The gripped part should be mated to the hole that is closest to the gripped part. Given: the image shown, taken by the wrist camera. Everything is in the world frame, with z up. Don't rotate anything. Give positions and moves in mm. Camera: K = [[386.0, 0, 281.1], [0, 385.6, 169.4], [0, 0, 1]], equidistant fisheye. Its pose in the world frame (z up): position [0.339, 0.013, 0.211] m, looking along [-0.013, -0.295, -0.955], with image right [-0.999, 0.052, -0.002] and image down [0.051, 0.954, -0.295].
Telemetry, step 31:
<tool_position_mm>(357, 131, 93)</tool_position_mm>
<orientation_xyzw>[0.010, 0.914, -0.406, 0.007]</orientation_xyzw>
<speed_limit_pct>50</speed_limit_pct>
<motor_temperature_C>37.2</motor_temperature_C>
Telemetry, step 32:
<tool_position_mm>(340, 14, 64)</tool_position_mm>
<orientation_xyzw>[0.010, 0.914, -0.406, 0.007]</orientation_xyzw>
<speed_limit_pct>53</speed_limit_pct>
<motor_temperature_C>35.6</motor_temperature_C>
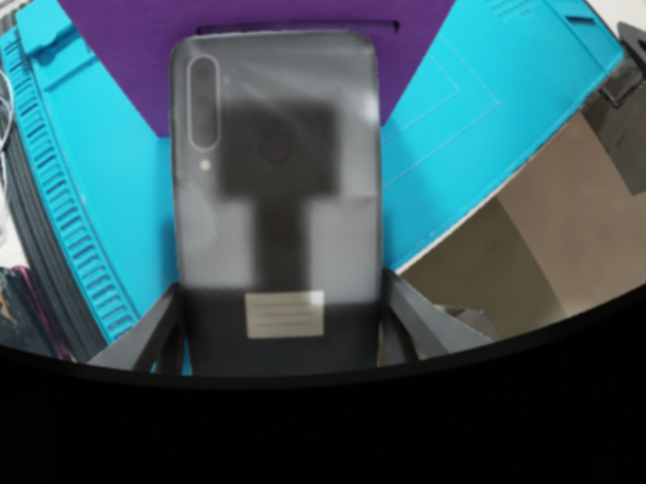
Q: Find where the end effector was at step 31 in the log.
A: (357, 131, 93)
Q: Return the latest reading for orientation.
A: [0.010, 0.914, -0.406, 0.007]
